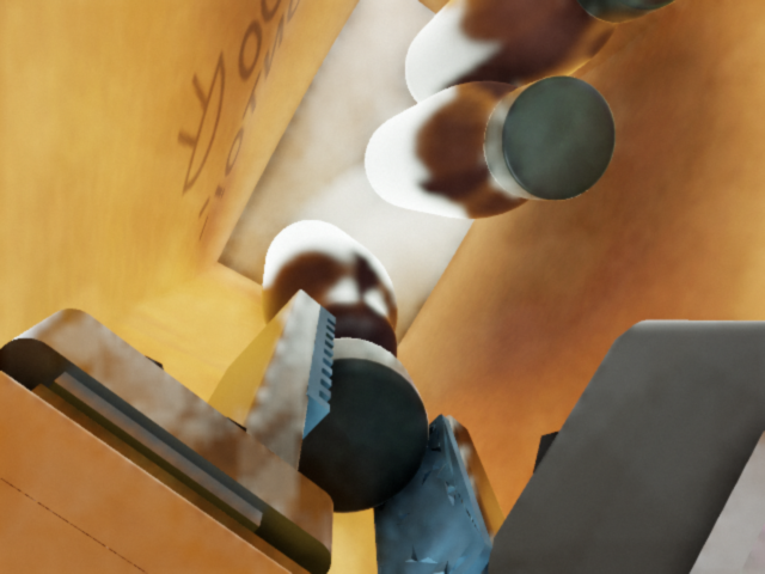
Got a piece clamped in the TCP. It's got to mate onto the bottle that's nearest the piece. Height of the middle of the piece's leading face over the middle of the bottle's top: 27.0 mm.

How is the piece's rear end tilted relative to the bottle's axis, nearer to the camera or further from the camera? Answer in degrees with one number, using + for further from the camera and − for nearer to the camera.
0

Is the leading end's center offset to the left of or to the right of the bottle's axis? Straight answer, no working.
Left

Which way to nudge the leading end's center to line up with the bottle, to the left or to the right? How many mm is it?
6 mm right

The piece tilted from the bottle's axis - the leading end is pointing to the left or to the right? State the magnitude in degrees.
3° right

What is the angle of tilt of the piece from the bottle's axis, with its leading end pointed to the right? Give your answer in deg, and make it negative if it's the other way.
3

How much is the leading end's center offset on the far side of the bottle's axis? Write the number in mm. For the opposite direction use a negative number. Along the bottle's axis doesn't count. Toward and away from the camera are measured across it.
1

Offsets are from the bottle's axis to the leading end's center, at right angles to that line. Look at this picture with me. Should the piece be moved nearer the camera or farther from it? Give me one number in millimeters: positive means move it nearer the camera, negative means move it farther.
+1 mm

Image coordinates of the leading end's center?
[343, 408]

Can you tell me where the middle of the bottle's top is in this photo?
[352, 357]

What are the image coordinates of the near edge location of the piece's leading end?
[318, 341]

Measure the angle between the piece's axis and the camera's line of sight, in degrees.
24

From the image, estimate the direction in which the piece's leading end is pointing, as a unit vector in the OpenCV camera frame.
[-0.13, -0.20, 0.97]

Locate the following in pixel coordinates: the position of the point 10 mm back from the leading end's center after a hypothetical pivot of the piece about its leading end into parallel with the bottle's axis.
[349, 427]

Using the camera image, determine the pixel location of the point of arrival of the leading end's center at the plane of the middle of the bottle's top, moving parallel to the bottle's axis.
[331, 368]

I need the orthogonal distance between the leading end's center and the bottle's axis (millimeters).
6
